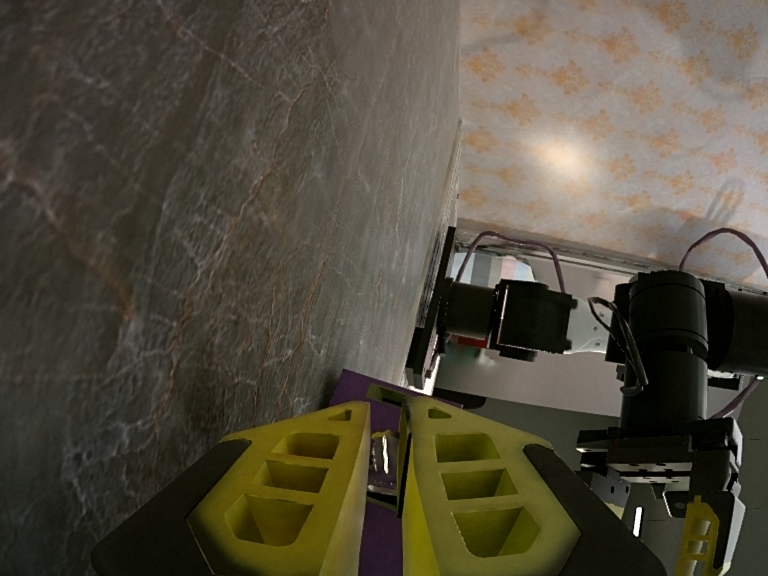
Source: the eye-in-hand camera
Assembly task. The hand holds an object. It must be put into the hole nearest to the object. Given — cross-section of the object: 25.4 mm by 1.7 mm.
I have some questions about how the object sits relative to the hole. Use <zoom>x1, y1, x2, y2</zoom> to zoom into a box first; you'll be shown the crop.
<zoom>270, 356, 490, 576</zoom>
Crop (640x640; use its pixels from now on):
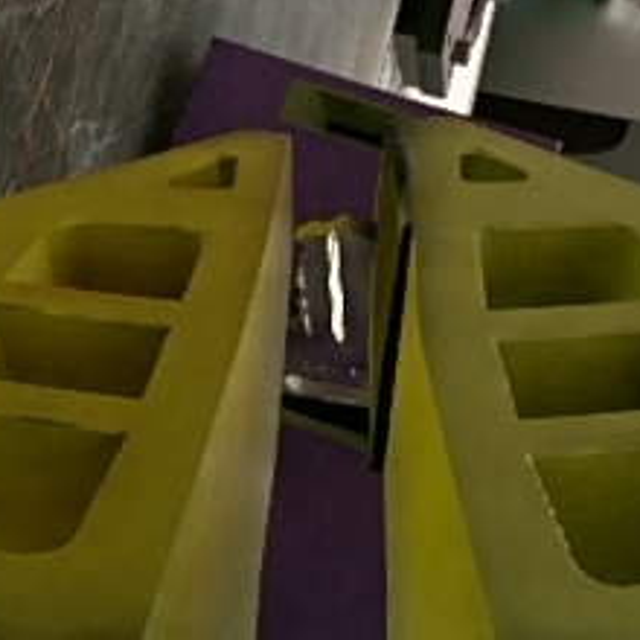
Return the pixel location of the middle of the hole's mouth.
[306, 404]
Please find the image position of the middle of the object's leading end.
[346, 397]
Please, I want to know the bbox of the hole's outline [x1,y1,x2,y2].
[198, 349, 416, 458]
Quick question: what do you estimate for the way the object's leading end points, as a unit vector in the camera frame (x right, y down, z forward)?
[0.02, 0.72, 0.69]
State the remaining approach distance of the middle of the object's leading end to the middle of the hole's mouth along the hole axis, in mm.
Unclear from nearly end-on: about 5 to 22 mm. A look from the side would help.
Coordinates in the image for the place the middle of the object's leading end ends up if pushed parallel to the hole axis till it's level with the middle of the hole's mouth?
[356, 397]
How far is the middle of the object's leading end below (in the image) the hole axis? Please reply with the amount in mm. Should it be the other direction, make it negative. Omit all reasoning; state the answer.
-1
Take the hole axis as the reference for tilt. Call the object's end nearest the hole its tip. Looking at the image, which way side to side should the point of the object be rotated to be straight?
Right
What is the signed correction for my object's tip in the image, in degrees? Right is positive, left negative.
5°
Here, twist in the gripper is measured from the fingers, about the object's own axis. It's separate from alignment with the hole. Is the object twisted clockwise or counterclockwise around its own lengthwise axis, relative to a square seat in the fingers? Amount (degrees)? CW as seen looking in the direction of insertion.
Clockwise, 9 deg
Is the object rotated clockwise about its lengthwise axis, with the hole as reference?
No
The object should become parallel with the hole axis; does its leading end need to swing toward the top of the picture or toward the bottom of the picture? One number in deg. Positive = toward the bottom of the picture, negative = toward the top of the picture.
-17
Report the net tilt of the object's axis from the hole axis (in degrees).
18 deg
